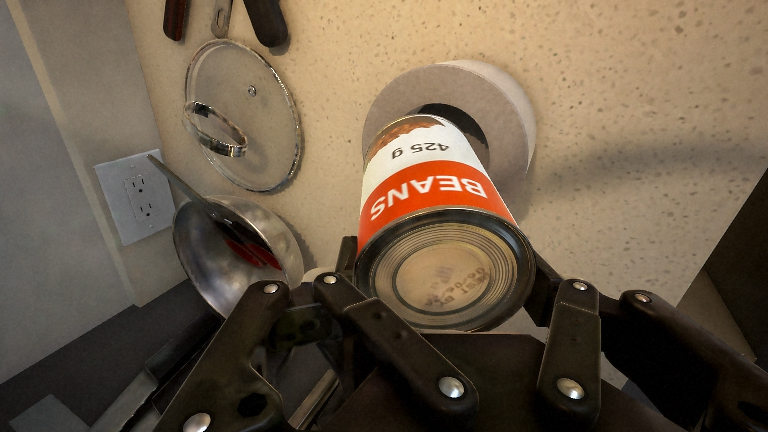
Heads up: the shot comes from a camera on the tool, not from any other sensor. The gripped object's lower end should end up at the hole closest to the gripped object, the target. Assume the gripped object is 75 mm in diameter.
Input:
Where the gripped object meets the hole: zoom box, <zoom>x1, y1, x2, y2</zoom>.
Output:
<zoom>210, 0, 640, 430</zoom>
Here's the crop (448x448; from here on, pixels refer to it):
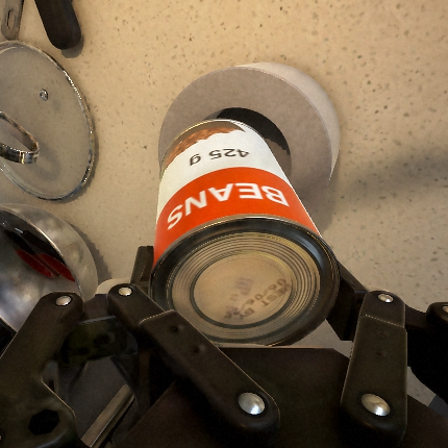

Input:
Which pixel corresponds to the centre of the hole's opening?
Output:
(235, 164)

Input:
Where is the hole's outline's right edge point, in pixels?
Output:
(290, 171)

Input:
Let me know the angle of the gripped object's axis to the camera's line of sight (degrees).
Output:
26°

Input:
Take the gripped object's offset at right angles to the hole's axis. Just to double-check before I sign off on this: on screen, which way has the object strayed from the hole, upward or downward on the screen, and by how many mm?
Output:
Downward, 2 mm

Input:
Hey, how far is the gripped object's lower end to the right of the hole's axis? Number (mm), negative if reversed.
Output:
-5

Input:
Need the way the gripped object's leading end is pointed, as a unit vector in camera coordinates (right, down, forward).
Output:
[-0.01, -0.55, 0.84]

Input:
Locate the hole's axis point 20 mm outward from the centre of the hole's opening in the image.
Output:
(225, 172)

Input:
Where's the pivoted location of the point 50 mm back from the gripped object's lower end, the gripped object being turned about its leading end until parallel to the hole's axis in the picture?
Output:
(184, 202)

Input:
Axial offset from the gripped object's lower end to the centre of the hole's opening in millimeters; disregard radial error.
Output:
22 mm

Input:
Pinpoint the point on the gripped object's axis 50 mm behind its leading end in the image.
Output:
(225, 215)

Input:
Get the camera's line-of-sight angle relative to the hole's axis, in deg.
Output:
24°

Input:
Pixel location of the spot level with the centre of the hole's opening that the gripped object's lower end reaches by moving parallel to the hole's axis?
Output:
(228, 165)

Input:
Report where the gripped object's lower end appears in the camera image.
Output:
(216, 175)

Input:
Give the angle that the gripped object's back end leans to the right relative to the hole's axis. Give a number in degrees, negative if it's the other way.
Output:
+26

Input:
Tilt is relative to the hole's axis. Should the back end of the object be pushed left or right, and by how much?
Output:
Left, 26°

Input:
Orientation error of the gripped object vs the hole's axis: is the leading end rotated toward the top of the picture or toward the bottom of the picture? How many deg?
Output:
Up, 6°
